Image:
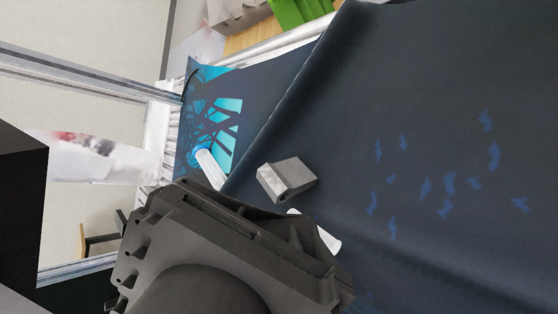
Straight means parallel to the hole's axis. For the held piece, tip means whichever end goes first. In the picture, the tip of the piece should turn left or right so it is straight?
right

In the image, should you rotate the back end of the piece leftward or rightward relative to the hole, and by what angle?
Leftward, 17°

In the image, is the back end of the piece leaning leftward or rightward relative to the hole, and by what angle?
Rightward, 17°

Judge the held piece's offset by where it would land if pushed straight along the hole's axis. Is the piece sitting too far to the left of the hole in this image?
Yes

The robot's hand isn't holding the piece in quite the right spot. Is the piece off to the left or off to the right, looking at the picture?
It's off to the left.

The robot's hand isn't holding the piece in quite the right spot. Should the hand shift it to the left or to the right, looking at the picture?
It should shift it to the right.

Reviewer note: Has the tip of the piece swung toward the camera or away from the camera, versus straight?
The tip has swung 17° toward the camera.

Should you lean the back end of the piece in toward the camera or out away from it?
toward
